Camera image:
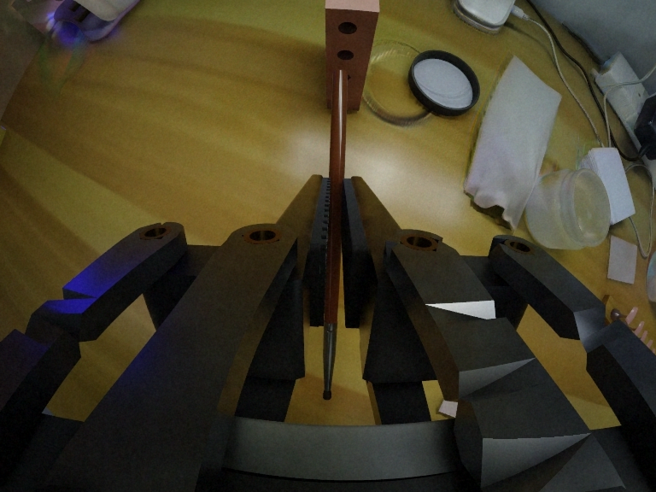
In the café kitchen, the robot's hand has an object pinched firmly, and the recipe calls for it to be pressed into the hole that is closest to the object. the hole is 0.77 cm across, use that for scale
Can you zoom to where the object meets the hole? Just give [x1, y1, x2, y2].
[300, 30, 400, 130]
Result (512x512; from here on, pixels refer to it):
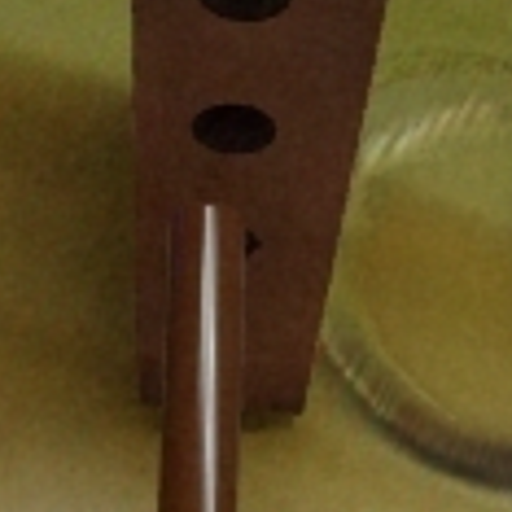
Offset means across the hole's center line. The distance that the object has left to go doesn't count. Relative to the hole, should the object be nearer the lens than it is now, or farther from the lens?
Farther
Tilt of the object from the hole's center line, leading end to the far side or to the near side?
Near side
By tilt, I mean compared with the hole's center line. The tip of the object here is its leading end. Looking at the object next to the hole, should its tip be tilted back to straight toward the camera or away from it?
Its tip should be tilted back away from the camera.
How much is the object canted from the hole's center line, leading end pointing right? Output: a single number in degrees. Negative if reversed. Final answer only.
-1
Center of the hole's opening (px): [233, 129]
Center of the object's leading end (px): [207, 215]
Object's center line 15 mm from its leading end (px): [202, 368]
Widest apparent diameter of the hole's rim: 85 px
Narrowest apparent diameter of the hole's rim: 51 px
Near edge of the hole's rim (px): [235, 103]
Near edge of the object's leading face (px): [208, 197]
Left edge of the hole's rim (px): [190, 127]
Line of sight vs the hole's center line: 50°
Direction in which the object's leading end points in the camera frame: [0.04, -0.99, -0.11]
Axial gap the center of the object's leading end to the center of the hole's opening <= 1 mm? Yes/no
No
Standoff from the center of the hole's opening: 12 mm
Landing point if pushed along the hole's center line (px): [212, 111]
